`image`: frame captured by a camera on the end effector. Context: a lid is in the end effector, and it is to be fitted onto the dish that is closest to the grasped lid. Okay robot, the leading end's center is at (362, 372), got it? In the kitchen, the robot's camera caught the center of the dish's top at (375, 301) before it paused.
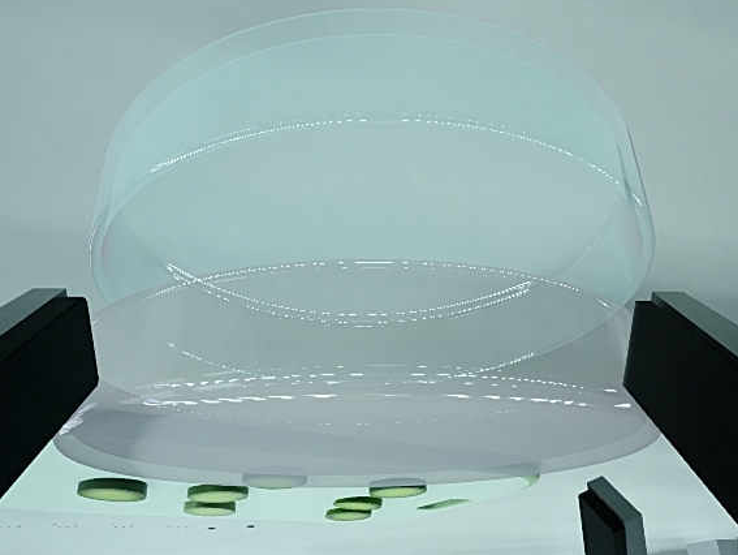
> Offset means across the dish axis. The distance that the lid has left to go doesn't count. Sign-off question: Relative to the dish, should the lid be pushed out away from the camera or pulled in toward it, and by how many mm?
In toward the camera, 13 mm

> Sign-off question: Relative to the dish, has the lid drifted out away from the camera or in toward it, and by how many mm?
Out away from the camera, 13 mm

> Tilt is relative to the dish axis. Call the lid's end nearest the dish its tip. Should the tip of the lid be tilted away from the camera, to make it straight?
Yes

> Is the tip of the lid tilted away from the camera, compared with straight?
No

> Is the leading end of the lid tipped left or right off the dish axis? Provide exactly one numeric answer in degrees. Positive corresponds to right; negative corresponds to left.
0

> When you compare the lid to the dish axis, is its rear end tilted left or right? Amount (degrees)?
0 deg
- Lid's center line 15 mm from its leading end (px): (363, 449)
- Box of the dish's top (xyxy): [89, 113, 653, 386]
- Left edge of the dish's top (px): (105, 307)
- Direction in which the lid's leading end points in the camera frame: [-0.03, -0.93, 0.37]
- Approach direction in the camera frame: [-0.03, -0.89, 0.44]
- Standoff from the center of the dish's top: 9 mm
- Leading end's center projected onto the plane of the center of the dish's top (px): (361, 330)
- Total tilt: 5 deg
